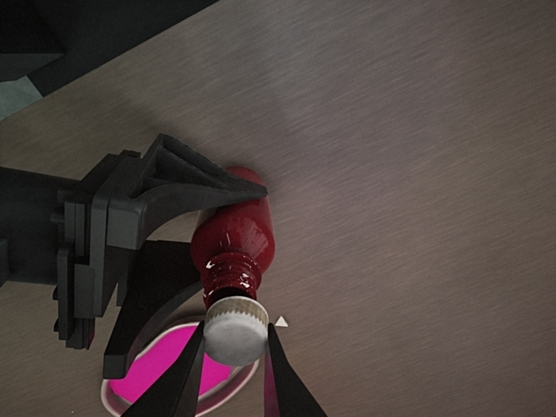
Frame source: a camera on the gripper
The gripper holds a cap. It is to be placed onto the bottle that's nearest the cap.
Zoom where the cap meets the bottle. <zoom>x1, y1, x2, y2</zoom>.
<zoom>180, 270, 280, 370</zoom>
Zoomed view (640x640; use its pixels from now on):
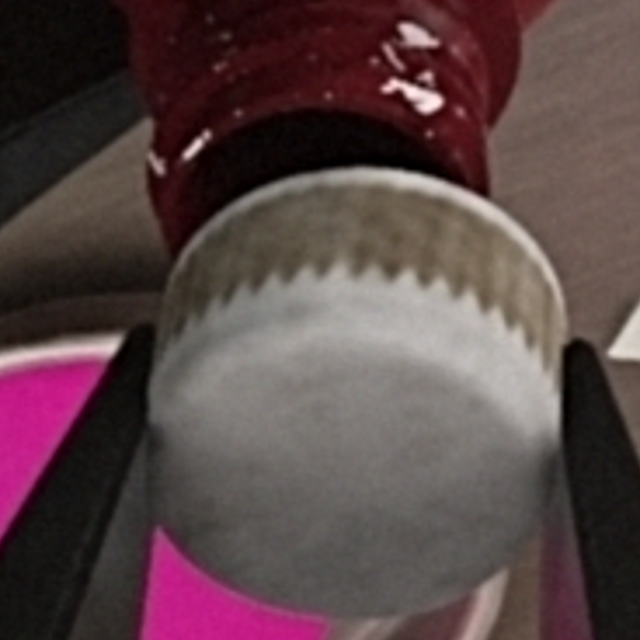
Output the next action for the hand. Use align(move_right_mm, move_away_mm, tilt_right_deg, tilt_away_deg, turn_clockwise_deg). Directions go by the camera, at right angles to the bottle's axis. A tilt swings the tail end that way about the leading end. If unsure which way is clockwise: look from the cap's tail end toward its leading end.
align(-4.1, -4.3, 3, 1, 0)
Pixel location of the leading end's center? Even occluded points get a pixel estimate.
(365, 322)
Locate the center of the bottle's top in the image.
(316, 218)
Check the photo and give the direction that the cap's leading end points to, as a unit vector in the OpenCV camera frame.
[-0.03, -0.42, 0.91]
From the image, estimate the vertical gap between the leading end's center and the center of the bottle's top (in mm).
6.4 mm
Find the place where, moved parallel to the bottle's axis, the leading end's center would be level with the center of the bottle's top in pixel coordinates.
(367, 261)
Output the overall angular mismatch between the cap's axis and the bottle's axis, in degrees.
4°
